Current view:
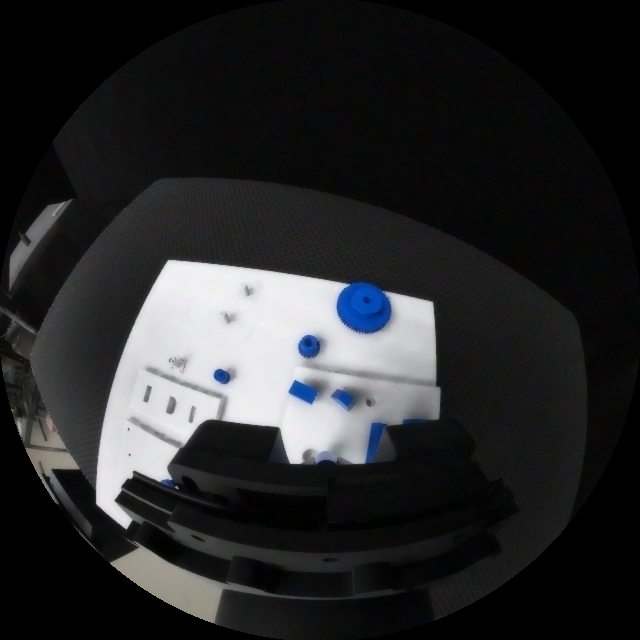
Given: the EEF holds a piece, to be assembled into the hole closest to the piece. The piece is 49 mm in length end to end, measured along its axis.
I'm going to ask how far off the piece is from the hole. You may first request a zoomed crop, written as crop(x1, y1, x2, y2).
crop(270, 420, 370, 520)
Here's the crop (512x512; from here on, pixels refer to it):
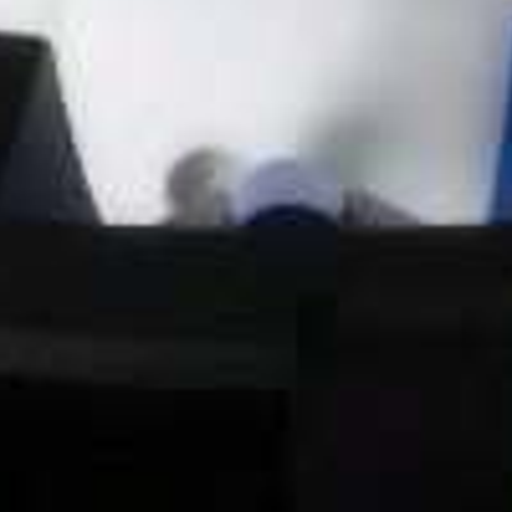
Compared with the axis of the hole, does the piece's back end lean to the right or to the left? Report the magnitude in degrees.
Left, 3°
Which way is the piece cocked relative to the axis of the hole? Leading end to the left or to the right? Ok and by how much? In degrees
Right, 3°
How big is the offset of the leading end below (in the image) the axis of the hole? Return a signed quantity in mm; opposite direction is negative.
0.2
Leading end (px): (285, 204)
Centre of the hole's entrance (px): (214, 191)
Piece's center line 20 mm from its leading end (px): (286, 224)
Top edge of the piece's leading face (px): (285, 158)
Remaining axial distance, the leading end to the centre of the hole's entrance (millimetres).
Can't tell exactly from nearly end-on: about 0 to 20 mm. A look from the side would settle it.
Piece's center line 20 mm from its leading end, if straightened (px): (295, 226)
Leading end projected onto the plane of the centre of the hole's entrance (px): (280, 192)
